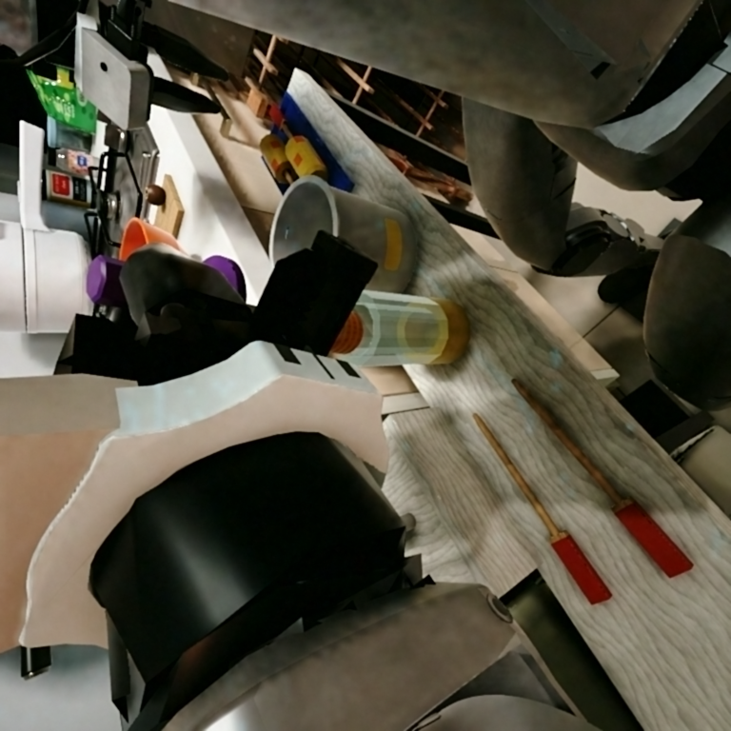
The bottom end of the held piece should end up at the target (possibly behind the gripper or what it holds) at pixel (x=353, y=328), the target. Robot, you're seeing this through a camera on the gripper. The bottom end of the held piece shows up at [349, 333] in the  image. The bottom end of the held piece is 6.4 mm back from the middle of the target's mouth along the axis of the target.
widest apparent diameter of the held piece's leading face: 39 px
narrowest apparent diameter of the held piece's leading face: 29 px
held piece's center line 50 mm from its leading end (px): [283, 319]
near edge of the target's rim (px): [373, 329]
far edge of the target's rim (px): [336, 328]
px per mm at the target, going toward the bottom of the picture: 1.7
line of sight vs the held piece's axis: 41.0°
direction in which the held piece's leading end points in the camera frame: [0.61, 0.07, 0.79]
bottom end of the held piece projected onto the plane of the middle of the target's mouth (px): [357, 333]
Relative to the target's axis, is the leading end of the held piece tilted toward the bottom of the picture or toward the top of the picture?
down
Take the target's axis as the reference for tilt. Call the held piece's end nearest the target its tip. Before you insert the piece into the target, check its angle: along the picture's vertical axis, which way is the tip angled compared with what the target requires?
Down
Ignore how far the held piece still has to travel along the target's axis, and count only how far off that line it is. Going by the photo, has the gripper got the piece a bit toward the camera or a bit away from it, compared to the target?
A bit toward the camera, 4 mm.
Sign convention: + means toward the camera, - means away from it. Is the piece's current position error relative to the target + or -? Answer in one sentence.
The error is +.
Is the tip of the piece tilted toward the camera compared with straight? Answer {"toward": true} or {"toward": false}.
{"toward": false}
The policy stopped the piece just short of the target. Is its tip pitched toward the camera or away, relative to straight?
Its tip is pitched away from the camera.
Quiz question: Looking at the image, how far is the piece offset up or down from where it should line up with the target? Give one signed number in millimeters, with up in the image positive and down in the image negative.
-3 mm
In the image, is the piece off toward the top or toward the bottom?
Bottom
